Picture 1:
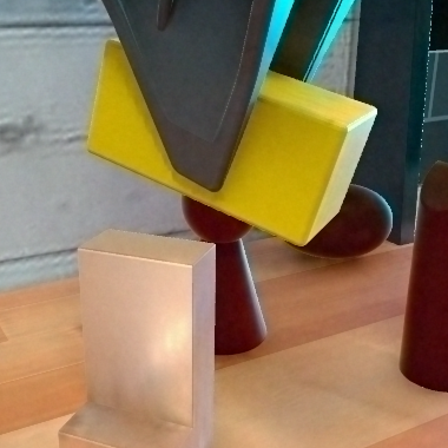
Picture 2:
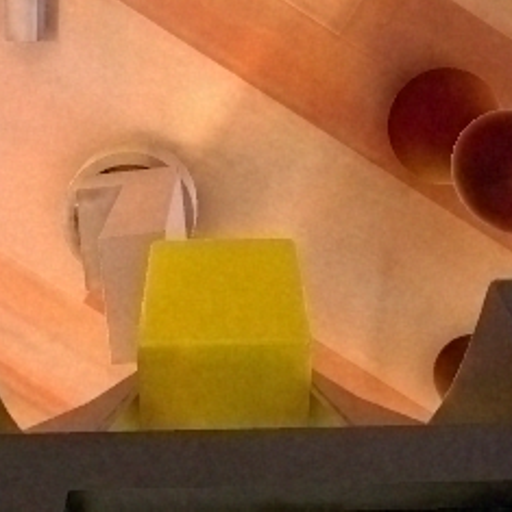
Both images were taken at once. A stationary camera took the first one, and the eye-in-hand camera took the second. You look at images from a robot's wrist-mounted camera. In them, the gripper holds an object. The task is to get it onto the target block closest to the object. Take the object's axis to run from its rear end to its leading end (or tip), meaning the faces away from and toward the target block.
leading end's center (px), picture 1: (212, 183)
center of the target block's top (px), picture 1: (145, 245)
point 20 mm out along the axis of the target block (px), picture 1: (143, 162)
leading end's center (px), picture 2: (224, 357)
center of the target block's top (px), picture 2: (136, 298)
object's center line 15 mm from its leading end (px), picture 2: (224, 417)
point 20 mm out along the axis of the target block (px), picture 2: (124, 342)
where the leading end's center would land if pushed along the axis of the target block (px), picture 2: (223, 330)
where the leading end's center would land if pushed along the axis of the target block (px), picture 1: (211, 226)
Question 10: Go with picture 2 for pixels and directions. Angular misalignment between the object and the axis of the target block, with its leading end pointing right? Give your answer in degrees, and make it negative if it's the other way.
-2
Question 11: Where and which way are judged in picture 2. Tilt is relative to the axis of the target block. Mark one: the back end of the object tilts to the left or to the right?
right
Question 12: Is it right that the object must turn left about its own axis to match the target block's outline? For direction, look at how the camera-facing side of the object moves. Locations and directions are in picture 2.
yes
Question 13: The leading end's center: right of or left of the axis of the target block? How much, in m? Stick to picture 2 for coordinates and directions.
right, 0.0206 m
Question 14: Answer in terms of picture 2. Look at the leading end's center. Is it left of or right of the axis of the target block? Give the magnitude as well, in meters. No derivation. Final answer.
right, 0.0206 m
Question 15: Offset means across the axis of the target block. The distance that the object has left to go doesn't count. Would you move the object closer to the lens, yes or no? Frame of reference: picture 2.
Yes
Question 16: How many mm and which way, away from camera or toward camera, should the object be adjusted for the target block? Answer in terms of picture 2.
5.4 mm toward the camera.
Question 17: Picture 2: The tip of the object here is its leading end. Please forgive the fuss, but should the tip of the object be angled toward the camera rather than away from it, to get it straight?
No
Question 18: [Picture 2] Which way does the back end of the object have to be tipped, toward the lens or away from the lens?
Toward the lens
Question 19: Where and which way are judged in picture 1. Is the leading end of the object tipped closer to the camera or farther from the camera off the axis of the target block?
farther
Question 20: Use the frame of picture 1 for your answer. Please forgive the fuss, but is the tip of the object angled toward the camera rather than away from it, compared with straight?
No
